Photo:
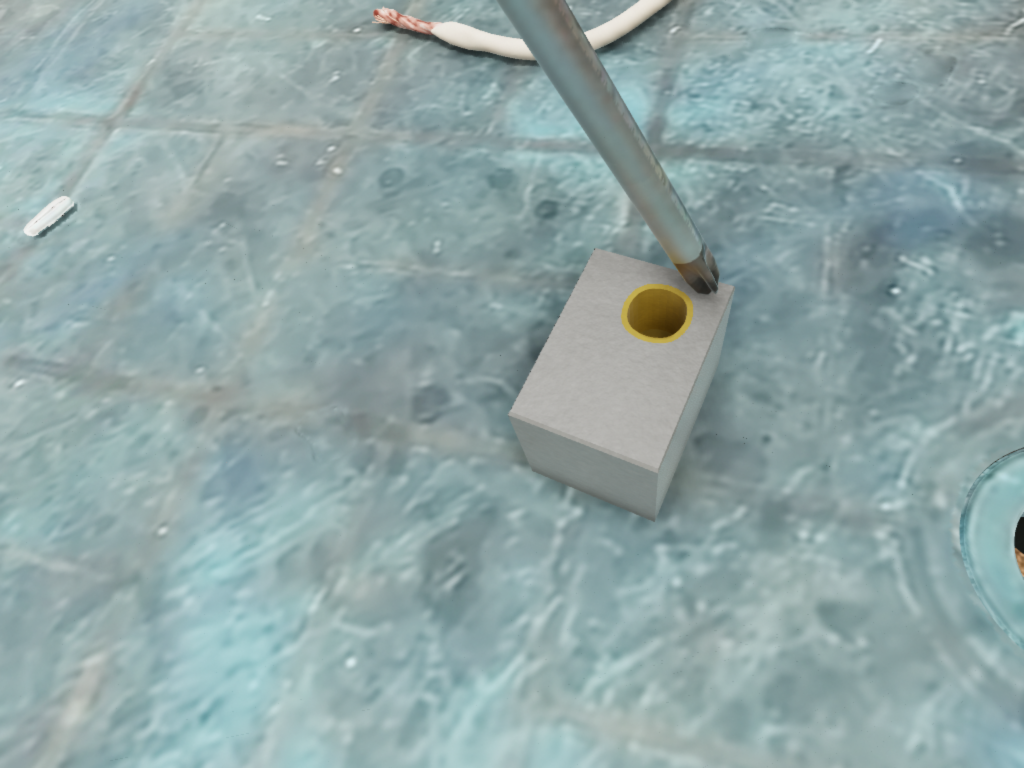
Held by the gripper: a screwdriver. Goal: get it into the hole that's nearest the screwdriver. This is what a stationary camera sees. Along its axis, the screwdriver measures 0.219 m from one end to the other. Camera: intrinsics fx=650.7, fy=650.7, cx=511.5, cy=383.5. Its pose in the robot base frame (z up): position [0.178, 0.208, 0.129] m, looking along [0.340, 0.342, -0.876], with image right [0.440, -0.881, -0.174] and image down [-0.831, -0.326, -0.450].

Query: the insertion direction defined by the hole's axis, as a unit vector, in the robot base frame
[0.00, 0.00, -1.00]
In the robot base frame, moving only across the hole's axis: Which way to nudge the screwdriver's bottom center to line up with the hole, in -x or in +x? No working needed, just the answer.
-x
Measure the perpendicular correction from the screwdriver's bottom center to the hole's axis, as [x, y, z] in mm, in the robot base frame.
[-6.5, 7.6, 0.0]
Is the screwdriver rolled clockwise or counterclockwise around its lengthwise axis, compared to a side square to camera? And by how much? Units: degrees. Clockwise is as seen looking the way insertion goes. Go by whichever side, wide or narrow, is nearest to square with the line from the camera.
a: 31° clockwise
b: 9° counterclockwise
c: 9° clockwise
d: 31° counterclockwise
a
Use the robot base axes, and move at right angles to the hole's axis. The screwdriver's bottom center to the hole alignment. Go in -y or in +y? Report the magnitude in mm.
+y, 7.6 mm
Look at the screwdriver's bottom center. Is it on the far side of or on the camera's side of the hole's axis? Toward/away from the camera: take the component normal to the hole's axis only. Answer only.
far side
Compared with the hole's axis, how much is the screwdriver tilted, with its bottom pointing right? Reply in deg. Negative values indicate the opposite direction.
23
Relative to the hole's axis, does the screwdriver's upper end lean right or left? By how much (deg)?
left, 23°
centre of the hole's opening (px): (657, 312)
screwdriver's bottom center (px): (712, 290)
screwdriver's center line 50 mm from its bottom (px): (577, 73)
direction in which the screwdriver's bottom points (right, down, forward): [0.54, 0.40, 0.74]
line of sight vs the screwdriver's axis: 37°
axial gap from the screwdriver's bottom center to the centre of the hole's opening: 1.7 mm
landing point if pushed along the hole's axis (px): (711, 296)
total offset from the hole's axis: 10.0 mm
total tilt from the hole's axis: 23°
